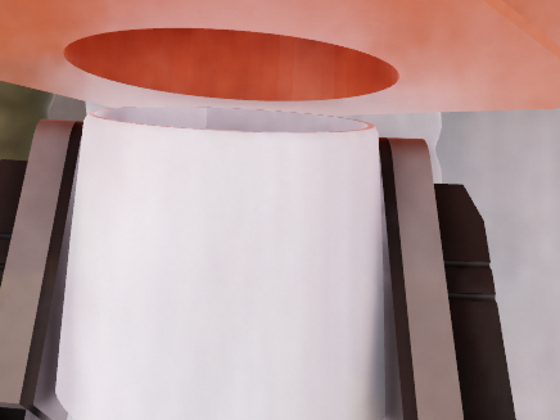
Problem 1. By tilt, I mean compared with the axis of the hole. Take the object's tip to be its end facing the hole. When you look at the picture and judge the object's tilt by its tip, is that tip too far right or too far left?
The tip is too far left.
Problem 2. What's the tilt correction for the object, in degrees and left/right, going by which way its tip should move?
1.8° right
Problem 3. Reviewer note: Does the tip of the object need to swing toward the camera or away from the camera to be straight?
The tip needs to swing 13.0° away from the camera.
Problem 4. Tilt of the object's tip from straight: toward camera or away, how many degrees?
Toward, 13.0°
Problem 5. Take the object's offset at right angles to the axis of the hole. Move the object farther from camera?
No
